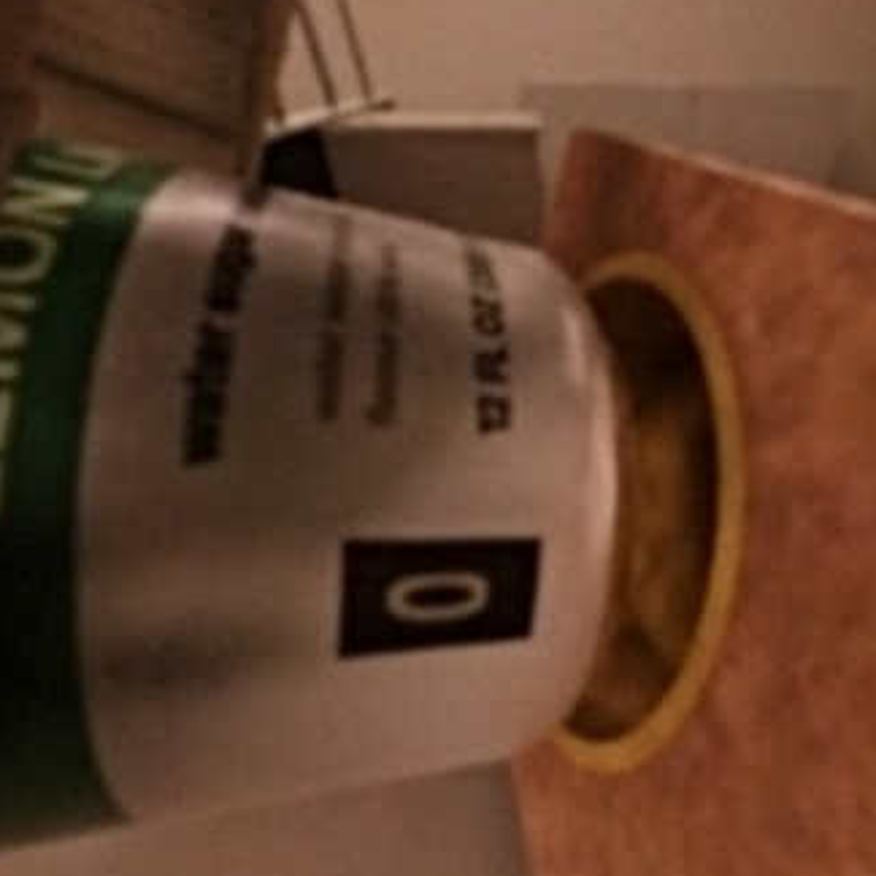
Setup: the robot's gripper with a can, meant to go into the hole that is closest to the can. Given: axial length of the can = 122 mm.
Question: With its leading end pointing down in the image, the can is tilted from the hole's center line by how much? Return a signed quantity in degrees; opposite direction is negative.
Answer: -1
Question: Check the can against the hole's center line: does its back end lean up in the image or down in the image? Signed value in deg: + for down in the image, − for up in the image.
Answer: 1
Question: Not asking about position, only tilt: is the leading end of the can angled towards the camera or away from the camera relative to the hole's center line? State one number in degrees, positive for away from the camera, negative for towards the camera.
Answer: -1
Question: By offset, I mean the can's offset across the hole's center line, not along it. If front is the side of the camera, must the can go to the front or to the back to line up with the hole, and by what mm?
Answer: To the back, 3.5 mm.
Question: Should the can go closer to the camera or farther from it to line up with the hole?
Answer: Farther
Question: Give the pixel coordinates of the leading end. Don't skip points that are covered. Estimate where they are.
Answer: [560, 497]
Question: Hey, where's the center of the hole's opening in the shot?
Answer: [574, 499]
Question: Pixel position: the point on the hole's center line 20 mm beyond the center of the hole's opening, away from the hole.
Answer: [444, 490]
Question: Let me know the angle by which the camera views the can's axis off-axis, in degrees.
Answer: 68°
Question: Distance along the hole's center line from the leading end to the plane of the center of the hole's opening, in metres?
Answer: 0.0038 m
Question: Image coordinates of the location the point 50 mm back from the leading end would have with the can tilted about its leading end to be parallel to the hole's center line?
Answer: [118, 466]
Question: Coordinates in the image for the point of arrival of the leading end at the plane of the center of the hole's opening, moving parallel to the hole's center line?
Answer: [583, 498]
